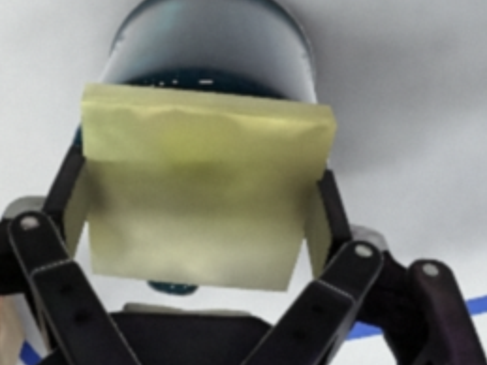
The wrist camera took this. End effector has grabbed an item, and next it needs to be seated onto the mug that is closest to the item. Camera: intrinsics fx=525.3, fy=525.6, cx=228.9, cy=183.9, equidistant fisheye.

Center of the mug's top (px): (196, 194)
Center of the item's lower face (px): (196, 189)
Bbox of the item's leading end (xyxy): [85, 77, 330, 274]
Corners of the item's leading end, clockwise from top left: (85, 77), (330, 106), (283, 274), (94, 253)
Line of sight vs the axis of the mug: 40.1°
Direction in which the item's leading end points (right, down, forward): [0.02, -0.62, 0.78]
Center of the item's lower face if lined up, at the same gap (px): (195, 198)
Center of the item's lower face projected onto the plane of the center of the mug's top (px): (197, 184)
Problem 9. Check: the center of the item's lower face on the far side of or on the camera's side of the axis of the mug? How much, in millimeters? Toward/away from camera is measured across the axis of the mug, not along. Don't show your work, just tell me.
Camera's side, 4.4 mm
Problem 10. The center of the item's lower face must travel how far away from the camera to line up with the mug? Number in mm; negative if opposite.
4.4
